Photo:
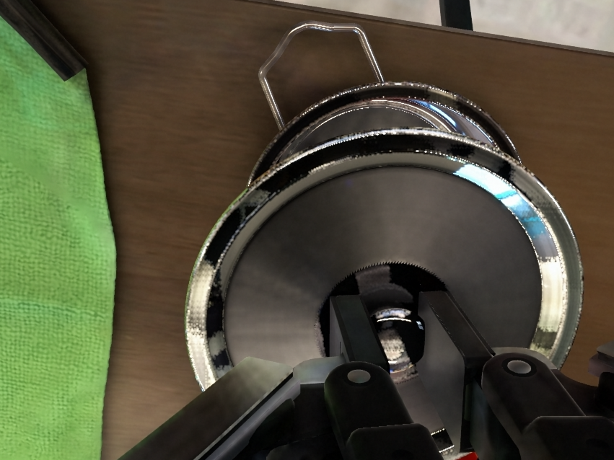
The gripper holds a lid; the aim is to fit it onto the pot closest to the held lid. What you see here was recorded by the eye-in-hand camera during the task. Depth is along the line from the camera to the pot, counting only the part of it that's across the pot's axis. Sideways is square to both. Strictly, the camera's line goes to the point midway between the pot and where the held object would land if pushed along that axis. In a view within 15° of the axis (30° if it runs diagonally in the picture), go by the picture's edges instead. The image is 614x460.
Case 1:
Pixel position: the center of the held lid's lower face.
[383, 318]
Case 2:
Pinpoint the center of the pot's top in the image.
[385, 228]
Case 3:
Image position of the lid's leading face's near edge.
[319, 171]
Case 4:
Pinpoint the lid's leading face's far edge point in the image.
[435, 438]
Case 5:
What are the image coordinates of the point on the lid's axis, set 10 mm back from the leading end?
[391, 339]
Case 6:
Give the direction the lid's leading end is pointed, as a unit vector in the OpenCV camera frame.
[-0.06, -0.43, 0.90]
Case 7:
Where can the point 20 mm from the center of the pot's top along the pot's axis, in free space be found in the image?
[397, 253]
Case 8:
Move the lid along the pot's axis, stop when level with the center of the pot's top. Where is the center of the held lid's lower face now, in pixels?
[345, 214]
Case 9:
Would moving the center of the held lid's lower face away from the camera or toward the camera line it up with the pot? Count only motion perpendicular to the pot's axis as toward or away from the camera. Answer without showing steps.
away
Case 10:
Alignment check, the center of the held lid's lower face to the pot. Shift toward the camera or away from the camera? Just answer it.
away
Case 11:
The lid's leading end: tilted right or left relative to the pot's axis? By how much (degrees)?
1 degree left
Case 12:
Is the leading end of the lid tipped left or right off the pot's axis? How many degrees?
1 degree left
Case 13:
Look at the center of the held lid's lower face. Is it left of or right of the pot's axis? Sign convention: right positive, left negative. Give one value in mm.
-10.5
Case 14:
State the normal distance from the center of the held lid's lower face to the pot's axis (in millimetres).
15.1
